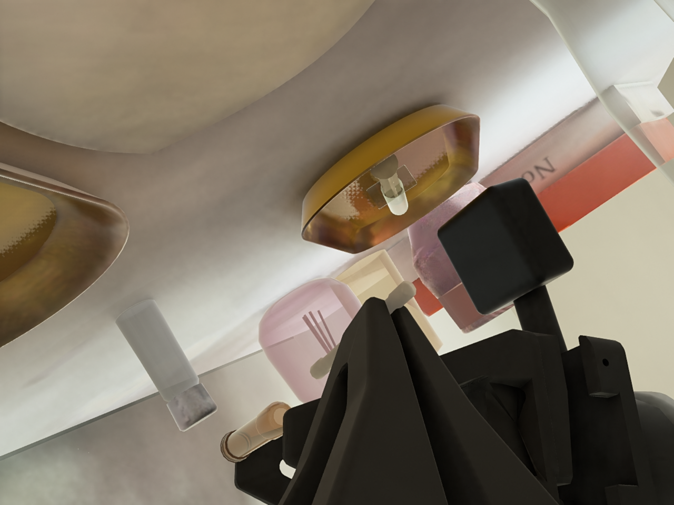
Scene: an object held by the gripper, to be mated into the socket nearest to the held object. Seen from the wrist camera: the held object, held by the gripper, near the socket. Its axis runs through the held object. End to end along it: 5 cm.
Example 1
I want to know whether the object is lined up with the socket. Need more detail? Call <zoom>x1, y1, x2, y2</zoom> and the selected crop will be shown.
<zoom>250, 340, 360, 450</zoom>
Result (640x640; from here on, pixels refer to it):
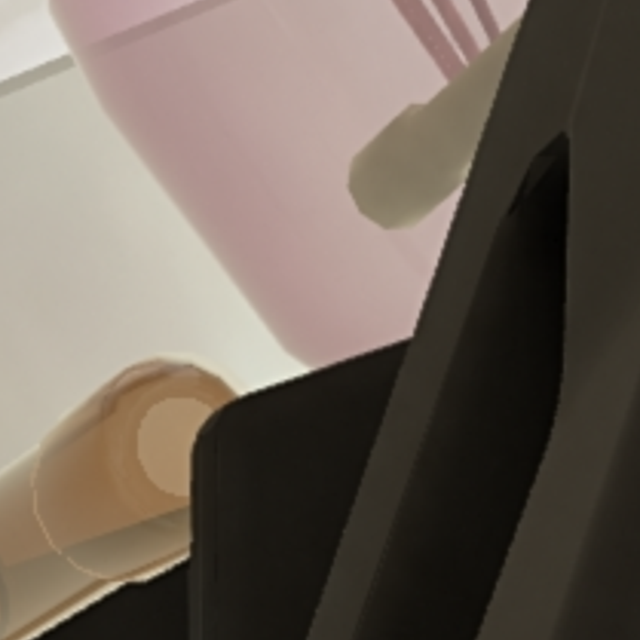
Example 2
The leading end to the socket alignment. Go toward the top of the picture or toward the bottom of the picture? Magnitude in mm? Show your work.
Leading end at (390, 185), socket at (182, 447)
Gap along the axis ≈ 24.6 mm
Pushed straight in, it lands at (209, 349)
Its miss has a component of 100.4 px toward the top of the picture
Scale that way ≈ 20.41 px/mm
Offset = 100.4 / 20.41 = 4.9 mm
Final answer: 4.9 mm down
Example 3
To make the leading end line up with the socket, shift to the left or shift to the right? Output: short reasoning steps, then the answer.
Leading end at (390, 185), socket at (182, 447)
Gap along the axis ≈ 24.6 mm
Pushed straight in, it lands at (209, 349)
Its miss has a component of 22.8 px to the right
Scale that way ≈ 19.99 px/mm
Offset = 22.8 / 19.99 = 1.1 mm
Final answer: left
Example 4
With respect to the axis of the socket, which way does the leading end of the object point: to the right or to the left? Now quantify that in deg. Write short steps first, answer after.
Leading end at (390, 185)
10 mm back along its center line: (476, 107)
If it were straight, that would be at (475, 108)
The difference has a component of 0.6 px to the right
At about 22.55 px/mm, that's 0.6 / 22.55 = 0.0 mm
Its rear end leans asin(0.0 / 10) = 0° that way
Final answer: 0°
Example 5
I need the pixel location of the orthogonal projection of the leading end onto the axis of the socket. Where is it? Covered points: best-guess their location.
(363, 291)
